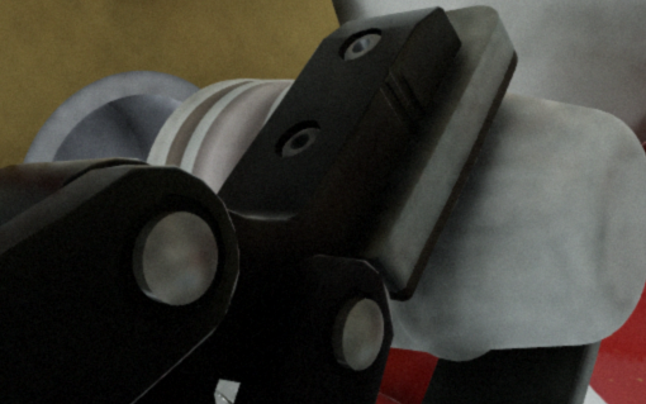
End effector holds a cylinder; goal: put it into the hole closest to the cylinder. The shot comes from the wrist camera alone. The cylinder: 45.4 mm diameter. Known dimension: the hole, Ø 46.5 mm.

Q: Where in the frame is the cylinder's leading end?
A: (246, 203)

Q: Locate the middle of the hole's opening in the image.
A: (148, 203)

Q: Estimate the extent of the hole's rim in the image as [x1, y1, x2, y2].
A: [41, 94, 233, 308]

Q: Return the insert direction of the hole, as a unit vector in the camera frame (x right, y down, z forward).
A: [-0.75, -0.15, 0.64]

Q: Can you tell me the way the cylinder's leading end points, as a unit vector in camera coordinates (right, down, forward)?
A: [-0.77, -0.05, 0.64]

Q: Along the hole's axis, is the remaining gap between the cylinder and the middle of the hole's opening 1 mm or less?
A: no

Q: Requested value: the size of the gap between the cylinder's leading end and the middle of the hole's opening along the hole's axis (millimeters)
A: 31.5 mm

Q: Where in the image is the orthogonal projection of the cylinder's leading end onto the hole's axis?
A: (242, 227)

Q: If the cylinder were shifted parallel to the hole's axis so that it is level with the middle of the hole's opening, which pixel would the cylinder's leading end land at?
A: (151, 181)

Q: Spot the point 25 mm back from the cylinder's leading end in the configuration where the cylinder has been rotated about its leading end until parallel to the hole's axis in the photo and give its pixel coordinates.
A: (345, 225)
